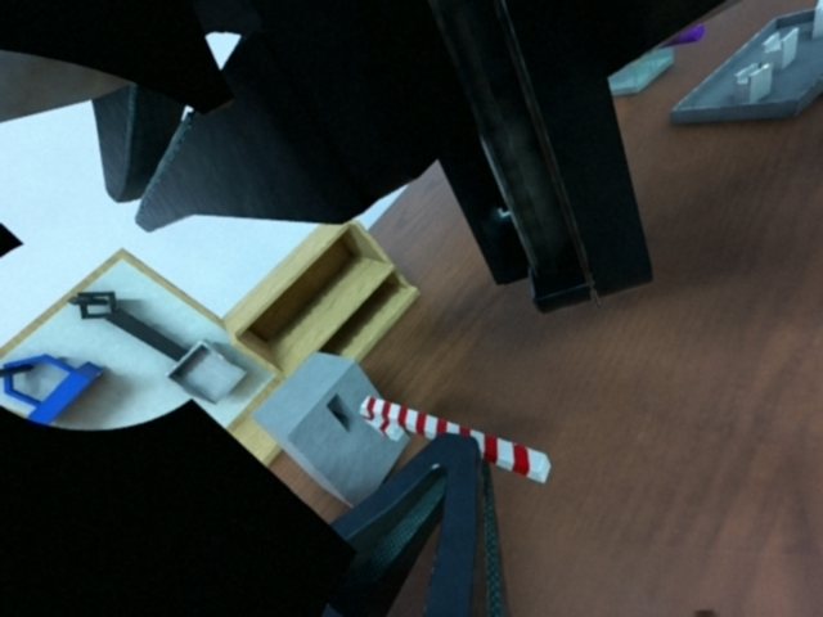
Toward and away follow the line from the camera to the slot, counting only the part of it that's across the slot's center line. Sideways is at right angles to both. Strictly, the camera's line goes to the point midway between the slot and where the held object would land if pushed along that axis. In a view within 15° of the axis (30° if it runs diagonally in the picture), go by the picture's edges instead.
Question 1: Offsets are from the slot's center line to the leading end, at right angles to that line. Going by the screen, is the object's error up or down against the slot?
The error is up on the screen.

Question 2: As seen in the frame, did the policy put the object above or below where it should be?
Above

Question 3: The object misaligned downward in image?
No

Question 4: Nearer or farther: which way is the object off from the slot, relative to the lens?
Nearer

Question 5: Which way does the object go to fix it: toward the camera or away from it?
Away from the camera, 12 mm.

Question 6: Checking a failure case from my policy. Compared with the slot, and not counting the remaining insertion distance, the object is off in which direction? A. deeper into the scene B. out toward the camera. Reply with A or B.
B
